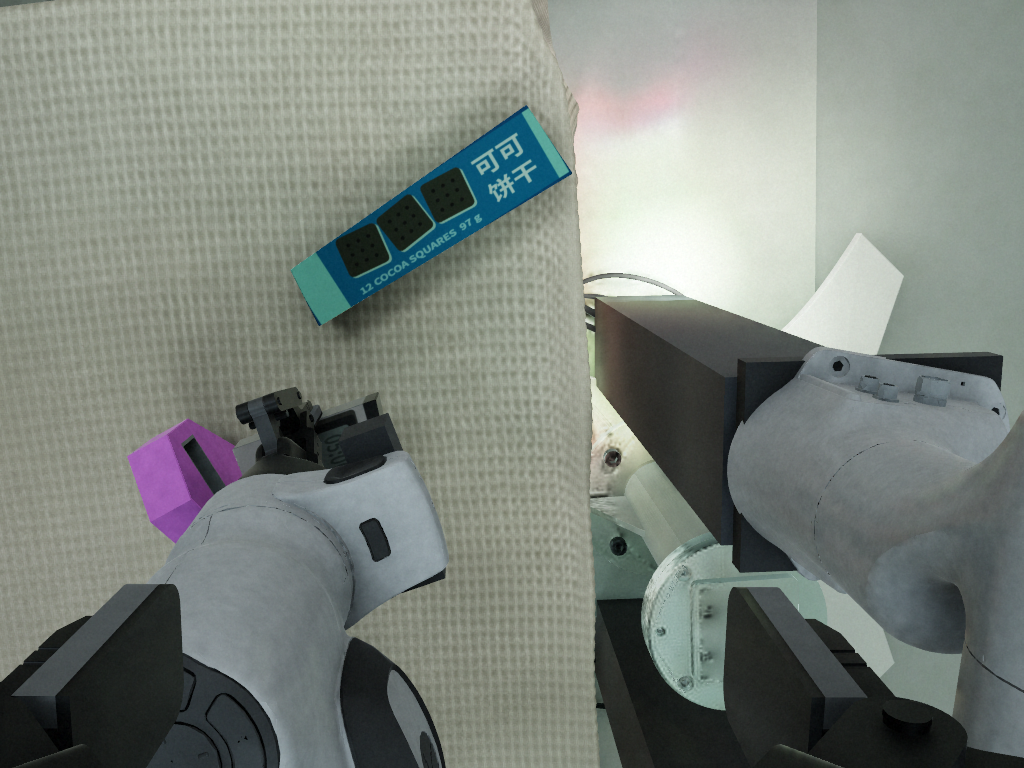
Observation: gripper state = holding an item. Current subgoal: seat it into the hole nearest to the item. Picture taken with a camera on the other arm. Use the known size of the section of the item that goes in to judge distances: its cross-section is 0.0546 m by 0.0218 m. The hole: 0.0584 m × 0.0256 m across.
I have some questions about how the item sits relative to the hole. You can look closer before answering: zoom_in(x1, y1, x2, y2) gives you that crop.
zoom_in(140, 370, 370, 600)
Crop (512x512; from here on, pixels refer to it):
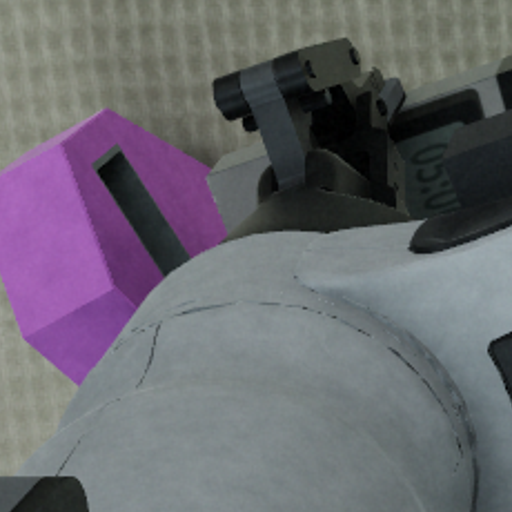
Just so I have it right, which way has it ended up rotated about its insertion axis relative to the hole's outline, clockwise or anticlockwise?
Anticlockwise
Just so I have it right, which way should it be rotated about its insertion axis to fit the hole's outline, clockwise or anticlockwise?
Clockwise
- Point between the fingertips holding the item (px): (406, 185)
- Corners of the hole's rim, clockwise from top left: (96, 170), (120, 150), (219, 304), (200, 331)
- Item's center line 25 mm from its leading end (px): (319, 221)
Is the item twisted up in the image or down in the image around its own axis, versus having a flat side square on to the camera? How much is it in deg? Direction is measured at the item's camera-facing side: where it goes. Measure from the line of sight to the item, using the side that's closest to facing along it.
15° down
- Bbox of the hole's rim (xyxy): [96, 150, 219, 331]
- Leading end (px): (243, 244)
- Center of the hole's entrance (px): (159, 239)
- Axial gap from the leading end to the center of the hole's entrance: 20.1 mm
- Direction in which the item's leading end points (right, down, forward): [-0.96, 0.29, 0.03]
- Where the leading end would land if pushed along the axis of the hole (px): (188, 274)
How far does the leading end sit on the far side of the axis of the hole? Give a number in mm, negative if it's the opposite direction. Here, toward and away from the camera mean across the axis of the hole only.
6.1
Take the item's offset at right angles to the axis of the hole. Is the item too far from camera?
Yes
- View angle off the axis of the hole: 69°
